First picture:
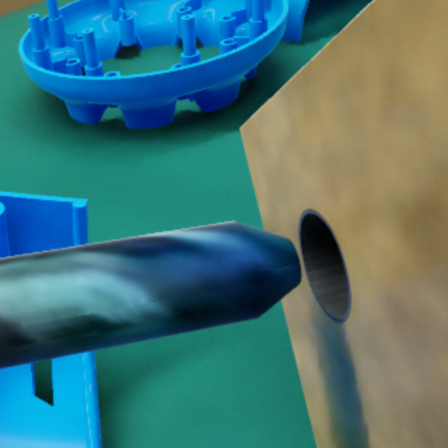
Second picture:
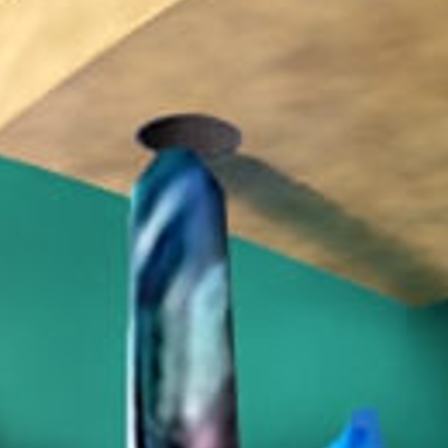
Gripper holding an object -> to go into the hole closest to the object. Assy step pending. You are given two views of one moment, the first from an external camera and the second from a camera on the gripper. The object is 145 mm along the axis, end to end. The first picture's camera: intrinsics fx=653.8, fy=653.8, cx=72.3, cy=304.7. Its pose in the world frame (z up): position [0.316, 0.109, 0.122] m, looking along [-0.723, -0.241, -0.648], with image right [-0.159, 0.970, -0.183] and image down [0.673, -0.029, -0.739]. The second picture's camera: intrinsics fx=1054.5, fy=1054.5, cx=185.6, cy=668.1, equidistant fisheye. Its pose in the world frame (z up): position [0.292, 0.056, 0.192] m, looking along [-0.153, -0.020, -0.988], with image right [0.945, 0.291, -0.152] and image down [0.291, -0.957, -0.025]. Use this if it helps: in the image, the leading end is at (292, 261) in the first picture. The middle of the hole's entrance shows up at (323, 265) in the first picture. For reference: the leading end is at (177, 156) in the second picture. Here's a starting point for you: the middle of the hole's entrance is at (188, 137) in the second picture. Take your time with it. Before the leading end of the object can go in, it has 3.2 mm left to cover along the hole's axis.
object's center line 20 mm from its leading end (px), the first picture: (128, 290)
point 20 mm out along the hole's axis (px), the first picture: (158, 306)
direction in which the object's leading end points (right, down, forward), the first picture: [0.98, -0.18, 0.07]
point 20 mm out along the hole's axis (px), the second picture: (193, 273)
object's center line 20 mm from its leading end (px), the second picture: (181, 289)
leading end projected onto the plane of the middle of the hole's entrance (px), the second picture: (177, 136)
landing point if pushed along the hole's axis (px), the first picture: (317, 254)

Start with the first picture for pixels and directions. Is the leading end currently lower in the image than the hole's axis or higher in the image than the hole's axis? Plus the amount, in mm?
higher, 1.4 mm

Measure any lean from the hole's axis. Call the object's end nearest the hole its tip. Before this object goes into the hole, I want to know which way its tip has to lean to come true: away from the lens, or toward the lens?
Toward the lens

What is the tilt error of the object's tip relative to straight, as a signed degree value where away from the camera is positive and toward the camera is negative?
+4°

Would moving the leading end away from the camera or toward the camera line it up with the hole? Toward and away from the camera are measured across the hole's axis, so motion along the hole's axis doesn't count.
toward

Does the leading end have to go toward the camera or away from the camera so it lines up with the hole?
toward

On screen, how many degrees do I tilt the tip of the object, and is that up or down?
4°, up

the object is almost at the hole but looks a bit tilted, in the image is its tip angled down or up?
its tip is angled down.
